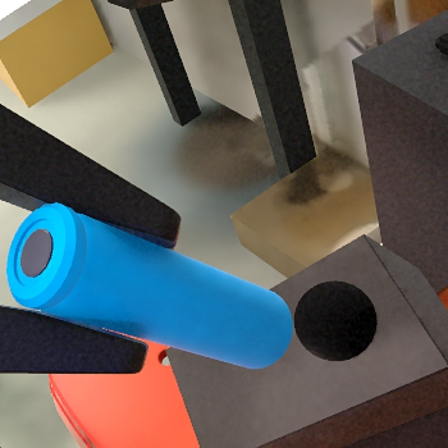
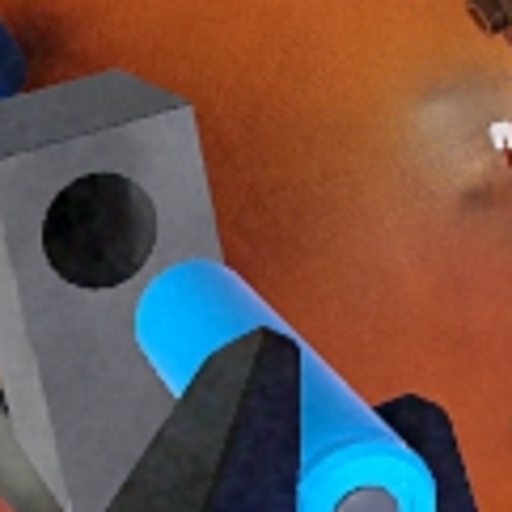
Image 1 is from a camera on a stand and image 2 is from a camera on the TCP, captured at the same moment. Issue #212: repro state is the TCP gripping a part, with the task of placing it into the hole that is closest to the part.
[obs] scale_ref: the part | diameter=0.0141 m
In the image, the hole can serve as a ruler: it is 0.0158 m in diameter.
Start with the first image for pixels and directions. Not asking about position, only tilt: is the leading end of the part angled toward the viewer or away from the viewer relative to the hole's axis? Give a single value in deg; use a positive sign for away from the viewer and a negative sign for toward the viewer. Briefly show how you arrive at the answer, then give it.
If it were straight, the part would be seen about 30° from end-on
It's seen about 34° from end-on
Its tail end leans 34 - 30 = 4° away from the viewer, so its leading end points toward the viewer
=> -4
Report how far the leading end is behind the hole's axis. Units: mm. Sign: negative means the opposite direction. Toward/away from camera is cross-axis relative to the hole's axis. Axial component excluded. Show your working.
The first image: leading end at x=257, y=328, hole at x=333, y=320
The second image: leading end at x=191, y=314, hole at x=100, y=231
Let g be the gap along the axis, d the offset away from the first image's camera, and s the offset downward in the first image
s ≈ 6.1 mm
In the first image it looks 10.5 mm out along the axis: 0.41 g + 0.91 d - 0.05 s = 10.5
In the second image it looks 0.9 mm across the axis (down is positive): 0.99 d - 0.13 s = 0.9
Solving: g = 22.6 mm, d = 1.7 mm
=> 1.7
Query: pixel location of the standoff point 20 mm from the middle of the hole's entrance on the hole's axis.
x=284, y=301
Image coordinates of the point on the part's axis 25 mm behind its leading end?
x=163, y=296
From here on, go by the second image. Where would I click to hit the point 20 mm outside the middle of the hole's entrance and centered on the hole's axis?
x=151, y=272
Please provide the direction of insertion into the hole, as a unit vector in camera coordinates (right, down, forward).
[-0.36, -0.18, 0.91]
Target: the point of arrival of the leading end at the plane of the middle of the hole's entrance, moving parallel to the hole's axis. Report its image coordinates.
x=130, y=263
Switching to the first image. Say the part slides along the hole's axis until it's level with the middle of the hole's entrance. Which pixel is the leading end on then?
x=315, y=346
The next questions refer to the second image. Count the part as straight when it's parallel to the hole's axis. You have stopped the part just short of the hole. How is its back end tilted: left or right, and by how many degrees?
Left, 3°
